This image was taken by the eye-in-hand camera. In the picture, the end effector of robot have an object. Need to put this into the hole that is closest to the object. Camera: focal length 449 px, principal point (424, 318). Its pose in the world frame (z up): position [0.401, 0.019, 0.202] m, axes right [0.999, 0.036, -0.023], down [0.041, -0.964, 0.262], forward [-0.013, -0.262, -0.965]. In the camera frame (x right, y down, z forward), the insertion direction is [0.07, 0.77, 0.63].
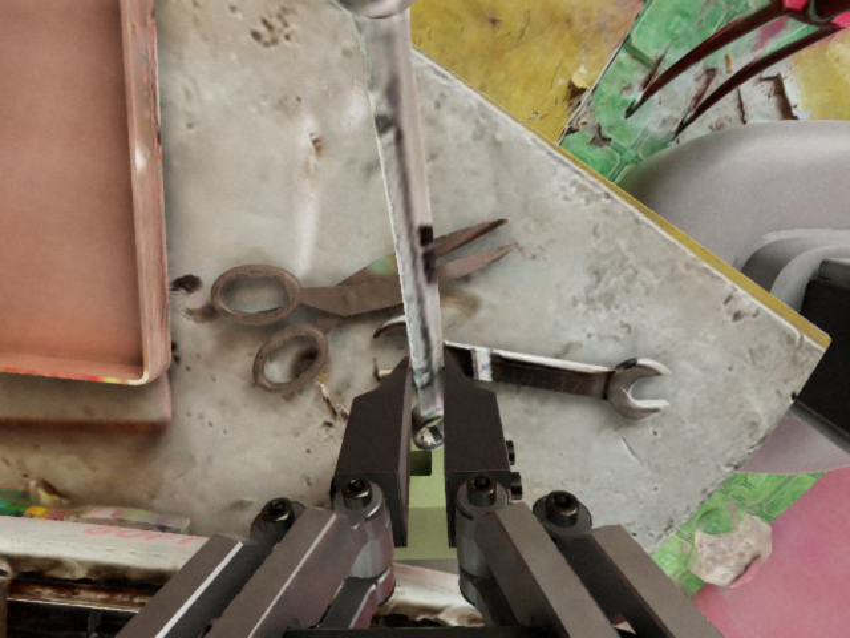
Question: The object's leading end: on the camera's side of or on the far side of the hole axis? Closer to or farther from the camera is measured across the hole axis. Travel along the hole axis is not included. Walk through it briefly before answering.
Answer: Leading end at (436, 440), hole at (403, 463)
Gap along the axis ≈ 19.9 mm
Pushed straight in, it lands at (439, 472)
Its miss has a component of 14.4 px towards the camera
Scale that way ≈ 2.35 px/mm
Offset = 14.4 / 2.35 = 6.1 mm
Answer: Camera's side
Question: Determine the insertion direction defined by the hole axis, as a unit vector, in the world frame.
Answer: [0.09, -0.91, -0.41]
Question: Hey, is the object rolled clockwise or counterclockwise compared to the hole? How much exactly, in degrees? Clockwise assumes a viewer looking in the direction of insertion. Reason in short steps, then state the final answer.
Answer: Across its leading end, its midline runs from (423, 445) to (449, 434)
Matched to the hole, that would run from (422, 441) to (450, 439)
So it's rolled about 25° counterclockwise
Answer: 25 degrees counterclockwise
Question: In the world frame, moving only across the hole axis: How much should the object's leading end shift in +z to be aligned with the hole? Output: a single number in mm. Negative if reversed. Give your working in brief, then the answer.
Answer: Move right ≈ -12.9 mm, along [0.98, 0.15, -0.11]
Move away from the camera ≈ 6.2 mm, along [-0.16, 0.39, -0.91]
z: -12.9 × -0.11 + 6.2 × -0.91 = -4.2 mm
Answer: -4.2
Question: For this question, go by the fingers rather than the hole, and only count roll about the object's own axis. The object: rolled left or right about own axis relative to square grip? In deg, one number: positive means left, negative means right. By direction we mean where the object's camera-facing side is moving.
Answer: -24
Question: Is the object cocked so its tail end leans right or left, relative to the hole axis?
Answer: Left
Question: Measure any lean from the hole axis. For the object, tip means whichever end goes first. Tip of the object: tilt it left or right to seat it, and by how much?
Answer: Left by 2°
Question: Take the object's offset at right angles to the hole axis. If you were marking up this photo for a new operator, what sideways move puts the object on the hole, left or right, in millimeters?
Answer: Left, 12.9 mm
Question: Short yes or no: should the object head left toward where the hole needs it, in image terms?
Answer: Yes
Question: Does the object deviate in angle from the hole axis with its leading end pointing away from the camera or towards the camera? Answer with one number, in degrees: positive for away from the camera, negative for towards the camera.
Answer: -1
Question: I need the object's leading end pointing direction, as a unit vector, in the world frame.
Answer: [0.13, -0.91, -0.39]
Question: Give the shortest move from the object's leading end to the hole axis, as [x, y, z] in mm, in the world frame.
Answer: [-13.7, 0.5, -4.2]
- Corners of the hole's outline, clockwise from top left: (376, 451), (431, 450), (431, 475), (373, 477)
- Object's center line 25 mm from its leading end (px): (429, 390)
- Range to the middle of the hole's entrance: 18.0 cm
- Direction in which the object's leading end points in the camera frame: [0.10, 0.78, 0.61]
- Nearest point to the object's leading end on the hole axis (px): (397, 431)
